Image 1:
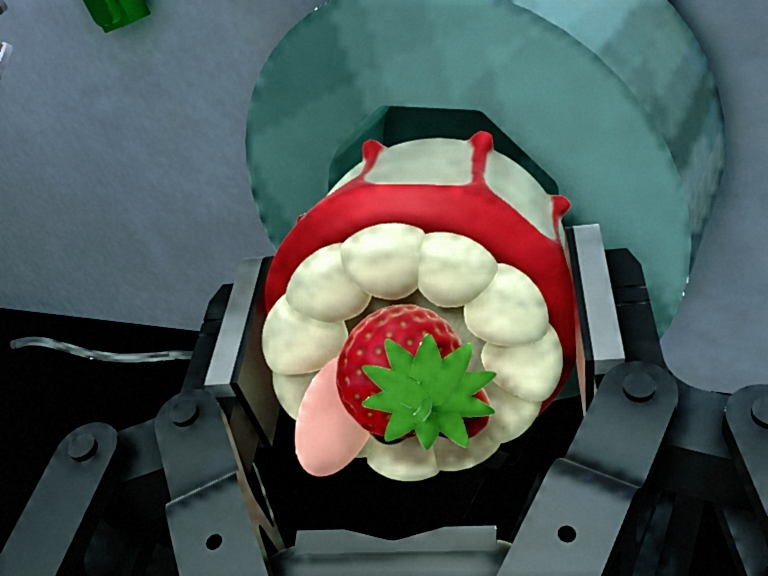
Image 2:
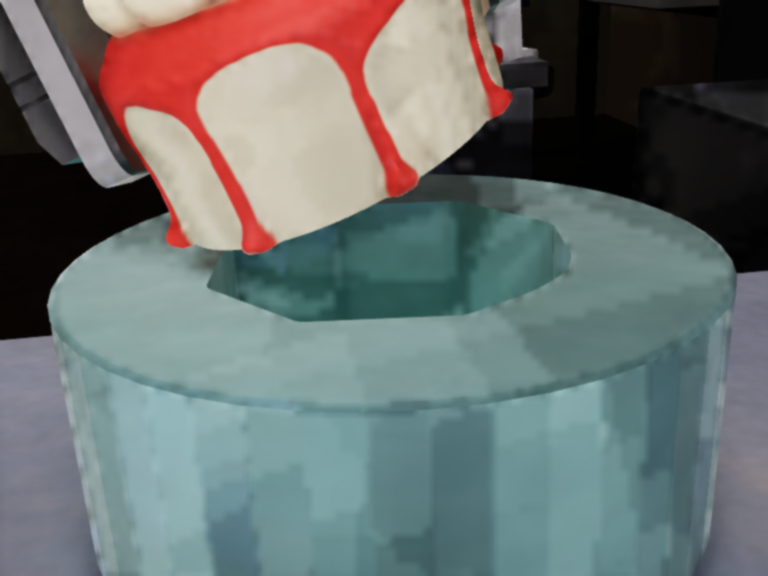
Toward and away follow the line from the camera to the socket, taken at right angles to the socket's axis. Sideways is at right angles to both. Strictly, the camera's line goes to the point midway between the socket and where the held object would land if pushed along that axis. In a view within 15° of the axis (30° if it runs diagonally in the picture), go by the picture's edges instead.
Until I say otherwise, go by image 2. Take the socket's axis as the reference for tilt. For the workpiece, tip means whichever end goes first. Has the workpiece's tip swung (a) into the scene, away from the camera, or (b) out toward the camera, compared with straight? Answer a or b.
a

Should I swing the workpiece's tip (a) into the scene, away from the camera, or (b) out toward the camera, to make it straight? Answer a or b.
b

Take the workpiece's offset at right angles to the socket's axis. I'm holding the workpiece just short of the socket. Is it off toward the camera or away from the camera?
It's off toward the camera.

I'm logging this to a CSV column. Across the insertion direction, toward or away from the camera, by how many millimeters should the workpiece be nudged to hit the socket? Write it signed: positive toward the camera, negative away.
-1.6

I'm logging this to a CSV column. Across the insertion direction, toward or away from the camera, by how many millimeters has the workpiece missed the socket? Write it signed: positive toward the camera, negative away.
1.6

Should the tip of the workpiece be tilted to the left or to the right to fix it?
The tip should be tilted to the left.

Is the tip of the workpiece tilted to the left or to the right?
The tip is tilted to the right.

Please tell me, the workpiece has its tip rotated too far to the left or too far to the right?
Too far to the right.

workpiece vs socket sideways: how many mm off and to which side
7.9 mm, left

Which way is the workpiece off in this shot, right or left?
It's off to the left.

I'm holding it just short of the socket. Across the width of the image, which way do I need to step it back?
To the right.
